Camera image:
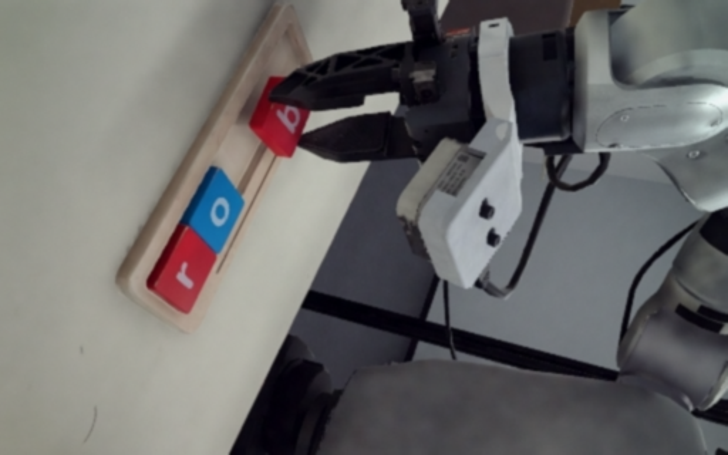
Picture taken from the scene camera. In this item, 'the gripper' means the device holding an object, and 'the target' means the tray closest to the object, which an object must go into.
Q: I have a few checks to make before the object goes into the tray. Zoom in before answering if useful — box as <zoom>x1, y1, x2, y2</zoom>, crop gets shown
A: <zoom>120, 10, 450, 340</zoom>
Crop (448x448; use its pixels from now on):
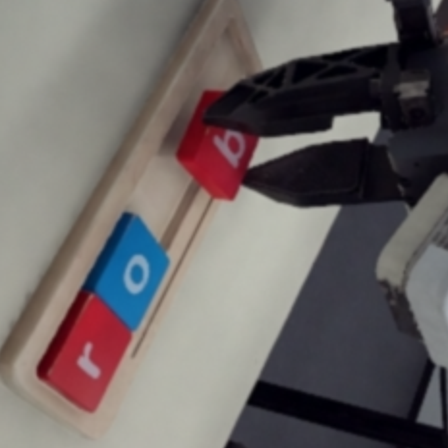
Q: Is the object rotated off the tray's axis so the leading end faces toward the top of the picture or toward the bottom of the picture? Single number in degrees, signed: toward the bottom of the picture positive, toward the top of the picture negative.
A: 2.1
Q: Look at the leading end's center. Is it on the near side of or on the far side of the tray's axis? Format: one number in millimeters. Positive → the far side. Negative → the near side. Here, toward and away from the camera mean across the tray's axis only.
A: 2.1
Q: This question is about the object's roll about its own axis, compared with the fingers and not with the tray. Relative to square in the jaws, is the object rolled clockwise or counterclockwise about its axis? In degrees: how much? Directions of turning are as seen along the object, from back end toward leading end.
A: 9.7 deg counterclockwise
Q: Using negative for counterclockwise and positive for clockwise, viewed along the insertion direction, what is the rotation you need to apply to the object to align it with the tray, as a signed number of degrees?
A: +7.6°
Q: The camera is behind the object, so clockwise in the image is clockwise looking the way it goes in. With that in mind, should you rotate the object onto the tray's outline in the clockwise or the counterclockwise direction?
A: Rotate it in the clockwise direction.
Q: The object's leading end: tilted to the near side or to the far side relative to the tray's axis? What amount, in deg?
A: 6.4 deg to the far side
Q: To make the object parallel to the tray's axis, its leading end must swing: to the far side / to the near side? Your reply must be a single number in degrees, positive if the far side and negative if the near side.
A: -6.4
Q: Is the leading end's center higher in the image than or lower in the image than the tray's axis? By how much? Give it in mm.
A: 3.7 mm lower
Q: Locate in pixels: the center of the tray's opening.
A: (198, 134)
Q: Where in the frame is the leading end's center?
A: (210, 145)
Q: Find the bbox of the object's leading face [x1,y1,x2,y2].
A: [173, 86, 242, 200]
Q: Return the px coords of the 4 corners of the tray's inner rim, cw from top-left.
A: (233, 13), (257, 75), (162, 260), (124, 209)
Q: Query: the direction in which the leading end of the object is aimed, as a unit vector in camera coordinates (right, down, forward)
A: [-0.88, -0.17, 0.44]
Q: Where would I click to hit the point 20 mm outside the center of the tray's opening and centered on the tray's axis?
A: (243, 140)
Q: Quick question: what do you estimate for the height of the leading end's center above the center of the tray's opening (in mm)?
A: 4.4
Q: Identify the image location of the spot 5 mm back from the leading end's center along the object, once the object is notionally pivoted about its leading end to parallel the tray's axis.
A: (221, 147)
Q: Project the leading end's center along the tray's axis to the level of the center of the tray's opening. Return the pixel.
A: (200, 144)
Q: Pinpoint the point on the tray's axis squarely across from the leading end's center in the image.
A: (208, 135)
